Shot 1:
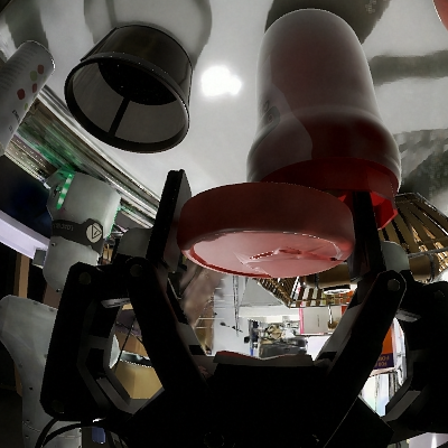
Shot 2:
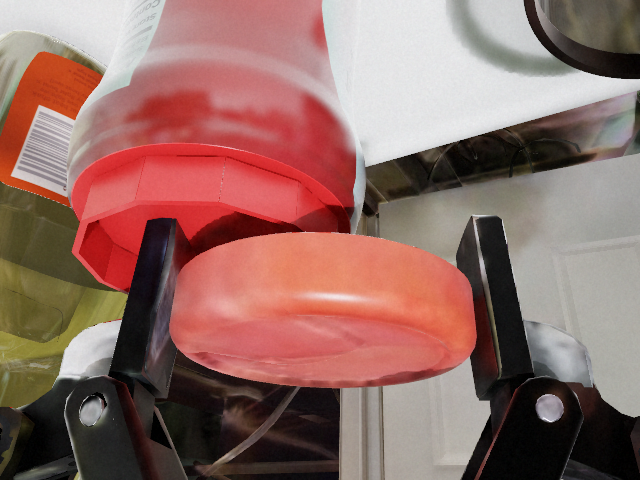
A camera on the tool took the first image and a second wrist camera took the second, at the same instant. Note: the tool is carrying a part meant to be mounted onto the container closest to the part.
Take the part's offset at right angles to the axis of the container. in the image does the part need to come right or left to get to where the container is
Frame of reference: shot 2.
left
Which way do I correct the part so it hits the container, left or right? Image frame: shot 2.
left
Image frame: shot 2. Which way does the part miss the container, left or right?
right
